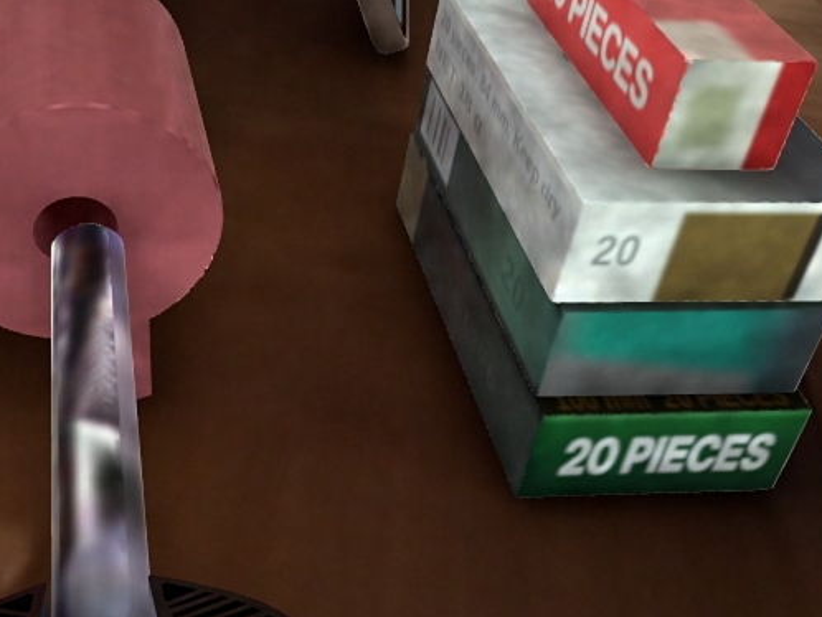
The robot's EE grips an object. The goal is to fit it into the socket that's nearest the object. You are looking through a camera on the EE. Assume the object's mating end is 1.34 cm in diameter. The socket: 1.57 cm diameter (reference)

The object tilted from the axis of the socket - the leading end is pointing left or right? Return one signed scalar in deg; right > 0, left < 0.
2

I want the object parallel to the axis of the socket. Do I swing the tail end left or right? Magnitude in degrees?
2° right

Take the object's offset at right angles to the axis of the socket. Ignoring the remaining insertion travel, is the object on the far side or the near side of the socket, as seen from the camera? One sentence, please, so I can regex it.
It is on the near side.

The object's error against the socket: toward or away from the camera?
Toward

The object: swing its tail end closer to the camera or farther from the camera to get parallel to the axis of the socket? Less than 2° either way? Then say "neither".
Closer
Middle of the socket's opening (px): [75, 230]
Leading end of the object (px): [87, 237]
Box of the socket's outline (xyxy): [33, 196, 117, 263]
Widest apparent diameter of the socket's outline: 85 px
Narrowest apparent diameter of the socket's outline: 66 px
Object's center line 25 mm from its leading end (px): [92, 355]
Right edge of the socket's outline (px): [118, 227]
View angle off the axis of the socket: 39°
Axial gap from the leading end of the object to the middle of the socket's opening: 4 mm
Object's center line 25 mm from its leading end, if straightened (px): [94, 334]
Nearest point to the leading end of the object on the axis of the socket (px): [76, 245]
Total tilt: 12°
